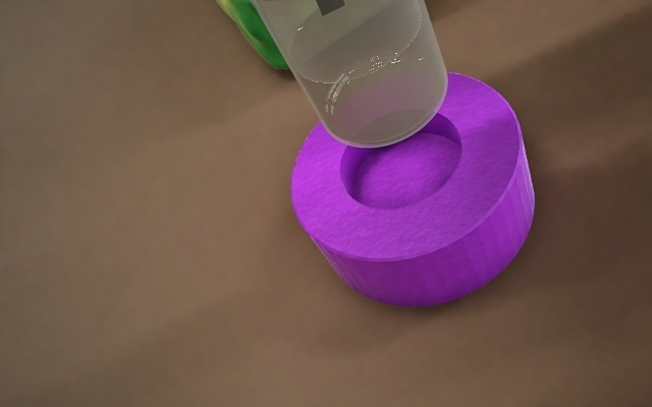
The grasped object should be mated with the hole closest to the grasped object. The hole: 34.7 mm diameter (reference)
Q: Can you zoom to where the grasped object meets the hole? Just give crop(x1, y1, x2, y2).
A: crop(250, 0, 560, 310)
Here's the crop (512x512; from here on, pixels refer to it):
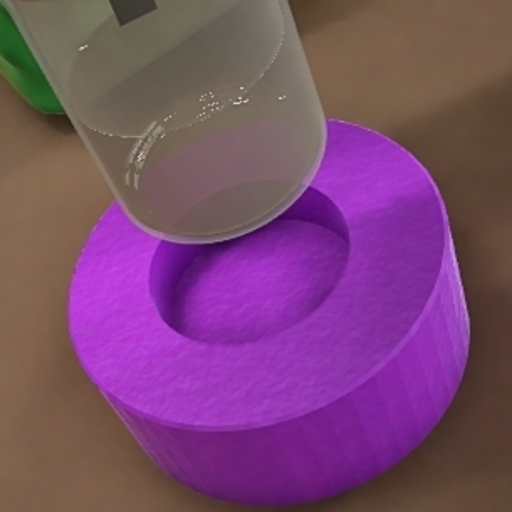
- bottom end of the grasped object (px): [224, 169]
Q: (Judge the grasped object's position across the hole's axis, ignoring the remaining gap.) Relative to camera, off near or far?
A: Far
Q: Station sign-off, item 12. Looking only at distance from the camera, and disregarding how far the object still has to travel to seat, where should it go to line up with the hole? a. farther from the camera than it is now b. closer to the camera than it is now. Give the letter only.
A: b
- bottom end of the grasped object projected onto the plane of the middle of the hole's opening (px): [255, 240]
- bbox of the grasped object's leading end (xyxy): [128, 96, 326, 250]
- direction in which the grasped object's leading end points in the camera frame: [0.37, 0.56, 0.74]
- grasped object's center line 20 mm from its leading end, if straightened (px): [182, 73]
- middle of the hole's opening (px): [245, 258]
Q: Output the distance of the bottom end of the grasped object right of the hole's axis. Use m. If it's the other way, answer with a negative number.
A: 0.0027
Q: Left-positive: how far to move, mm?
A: 2.7 mm
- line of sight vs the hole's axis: 42°
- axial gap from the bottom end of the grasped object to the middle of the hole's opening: 0.0177 m
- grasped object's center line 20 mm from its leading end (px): [181, 73]
